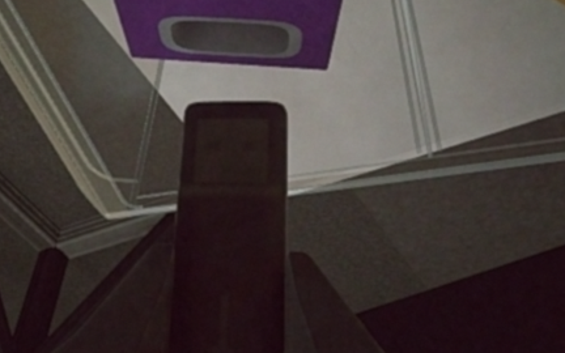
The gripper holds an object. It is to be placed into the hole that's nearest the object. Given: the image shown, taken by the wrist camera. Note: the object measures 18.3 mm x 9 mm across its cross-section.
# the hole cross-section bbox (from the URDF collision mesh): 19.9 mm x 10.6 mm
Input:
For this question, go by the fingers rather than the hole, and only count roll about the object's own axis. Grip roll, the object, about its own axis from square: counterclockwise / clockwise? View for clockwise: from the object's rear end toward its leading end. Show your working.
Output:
Across its leading end, its midline runs from (185, 109) to (288, 109)
Square in the fingers, that would run from (185, 107) to (287, 112)
So it's rolled about 6° counterclockwise
Answer: Counterclockwise
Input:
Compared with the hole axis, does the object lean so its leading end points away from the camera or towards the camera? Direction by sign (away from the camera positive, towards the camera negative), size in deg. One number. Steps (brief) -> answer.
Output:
If it were straight, the object would be seen about 67° from end-on
It's seen about 63° from end-on
Its rear end leans 67 - 63 = 4° towards the camera, so its leading end points away from the camera
Answer: 4
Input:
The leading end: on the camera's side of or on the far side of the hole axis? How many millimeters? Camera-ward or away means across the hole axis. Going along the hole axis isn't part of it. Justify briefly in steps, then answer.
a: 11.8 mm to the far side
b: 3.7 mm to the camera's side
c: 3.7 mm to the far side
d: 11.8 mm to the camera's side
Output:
Leading end at (236, 109), hole at (229, 38)
Gap along the axis ≈ 7.9 mm
Pushed straight in, it lands at (239, 70)
Its miss has a component of 31.1 px away from the camera
Scale that way ≈ 2.64 px/mm
Offset = 31.1 / 2.64 = 11.8 mm
Answer: a
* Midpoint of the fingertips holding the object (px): (228, 278)
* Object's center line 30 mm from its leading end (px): (229, 277)
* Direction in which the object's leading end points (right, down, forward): [0.07, -0.88, 0.47]
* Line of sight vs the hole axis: 61°
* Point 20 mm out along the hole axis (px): (218, 149)
